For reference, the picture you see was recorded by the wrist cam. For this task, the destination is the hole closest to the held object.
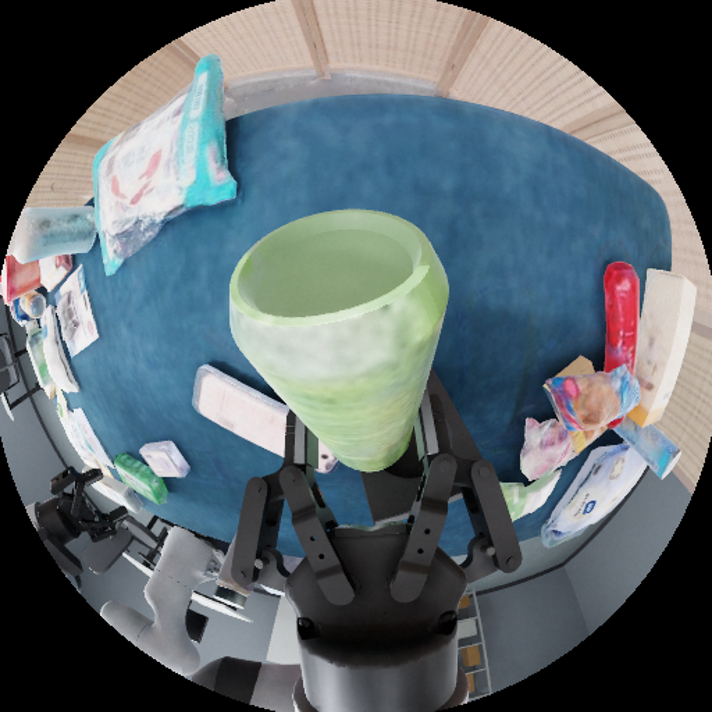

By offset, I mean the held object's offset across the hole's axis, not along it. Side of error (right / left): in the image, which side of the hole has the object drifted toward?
Left
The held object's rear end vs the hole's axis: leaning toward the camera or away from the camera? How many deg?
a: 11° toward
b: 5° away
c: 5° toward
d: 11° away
a
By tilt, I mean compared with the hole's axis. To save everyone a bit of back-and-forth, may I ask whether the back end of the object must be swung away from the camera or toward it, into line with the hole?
Away
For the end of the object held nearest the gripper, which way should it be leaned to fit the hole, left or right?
left
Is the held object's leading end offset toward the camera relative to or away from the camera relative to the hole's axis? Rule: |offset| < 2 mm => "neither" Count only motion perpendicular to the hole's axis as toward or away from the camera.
away
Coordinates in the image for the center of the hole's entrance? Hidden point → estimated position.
[411, 438]
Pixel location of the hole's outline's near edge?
[419, 477]
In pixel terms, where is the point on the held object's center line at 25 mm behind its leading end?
[367, 425]
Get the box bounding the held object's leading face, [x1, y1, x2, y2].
[334, 403, 406, 471]
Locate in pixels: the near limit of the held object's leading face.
[375, 472]
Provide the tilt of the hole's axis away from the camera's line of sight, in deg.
26
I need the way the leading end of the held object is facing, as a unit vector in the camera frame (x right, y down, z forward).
[0.12, 0.56, 0.82]
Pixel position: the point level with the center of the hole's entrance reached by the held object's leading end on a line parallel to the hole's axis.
[371, 440]
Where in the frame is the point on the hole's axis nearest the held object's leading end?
[410, 434]
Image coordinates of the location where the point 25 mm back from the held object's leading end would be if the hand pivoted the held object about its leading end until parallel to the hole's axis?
[364, 419]
